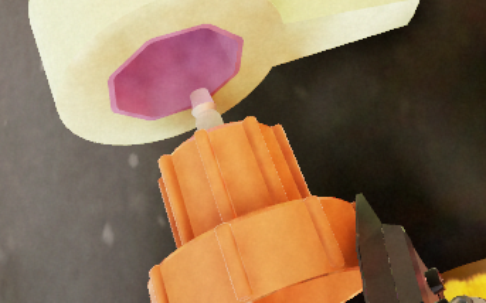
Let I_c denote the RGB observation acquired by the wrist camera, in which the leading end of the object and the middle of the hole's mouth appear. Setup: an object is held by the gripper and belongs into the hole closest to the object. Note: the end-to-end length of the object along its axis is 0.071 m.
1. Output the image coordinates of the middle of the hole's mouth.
(177, 75)

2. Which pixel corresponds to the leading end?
(198, 93)

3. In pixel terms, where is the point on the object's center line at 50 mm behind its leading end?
(250, 240)

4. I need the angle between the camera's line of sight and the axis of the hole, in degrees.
57 deg

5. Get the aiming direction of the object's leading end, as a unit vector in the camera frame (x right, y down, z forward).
[-0.34, -0.77, 0.54]

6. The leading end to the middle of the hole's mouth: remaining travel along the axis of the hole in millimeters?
4.8 mm

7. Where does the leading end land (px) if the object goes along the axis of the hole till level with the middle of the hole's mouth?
(193, 82)

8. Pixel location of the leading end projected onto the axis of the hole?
(183, 86)

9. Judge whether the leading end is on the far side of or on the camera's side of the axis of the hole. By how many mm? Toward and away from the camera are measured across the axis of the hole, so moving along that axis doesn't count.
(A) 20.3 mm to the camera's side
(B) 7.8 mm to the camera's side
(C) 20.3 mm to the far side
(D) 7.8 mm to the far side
D

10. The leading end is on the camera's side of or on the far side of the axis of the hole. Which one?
far side

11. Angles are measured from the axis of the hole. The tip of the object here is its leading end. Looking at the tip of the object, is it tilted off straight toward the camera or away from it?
Toward

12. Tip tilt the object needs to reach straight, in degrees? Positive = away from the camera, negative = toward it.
+2°

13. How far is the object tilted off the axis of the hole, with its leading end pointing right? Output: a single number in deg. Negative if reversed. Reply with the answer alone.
5
